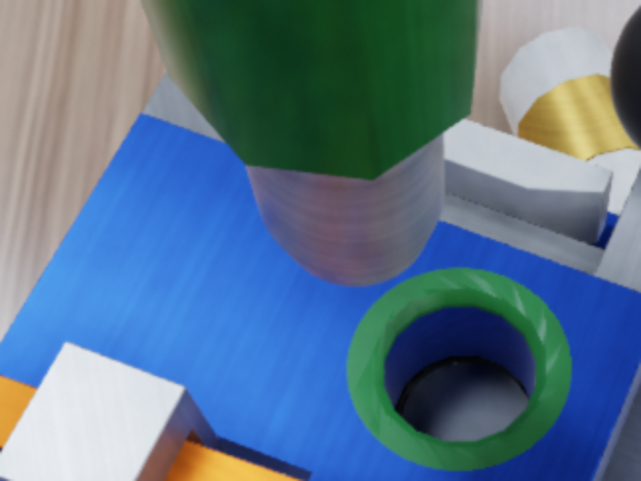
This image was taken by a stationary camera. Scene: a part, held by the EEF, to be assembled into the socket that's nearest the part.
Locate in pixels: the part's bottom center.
x=355, y=220
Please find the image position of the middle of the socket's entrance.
x=459, y=366
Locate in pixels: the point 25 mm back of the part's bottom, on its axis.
x=327, y=30
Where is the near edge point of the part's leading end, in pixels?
x=365, y=291
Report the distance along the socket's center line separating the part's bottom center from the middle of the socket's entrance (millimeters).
27 mm
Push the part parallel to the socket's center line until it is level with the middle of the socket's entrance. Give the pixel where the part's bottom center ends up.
x=386, y=356
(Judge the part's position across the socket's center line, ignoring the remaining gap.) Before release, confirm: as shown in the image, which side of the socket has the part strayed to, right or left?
Left
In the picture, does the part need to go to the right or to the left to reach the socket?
It needs to go to the right.
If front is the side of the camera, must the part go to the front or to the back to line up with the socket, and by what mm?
To the front, 3 mm.
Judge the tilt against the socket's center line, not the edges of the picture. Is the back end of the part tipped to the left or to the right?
right
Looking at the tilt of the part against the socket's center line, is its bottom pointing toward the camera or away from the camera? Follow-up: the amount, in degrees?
away, 4 degrees
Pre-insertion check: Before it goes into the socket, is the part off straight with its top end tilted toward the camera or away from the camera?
Its top end is tilted 4° toward the camera.
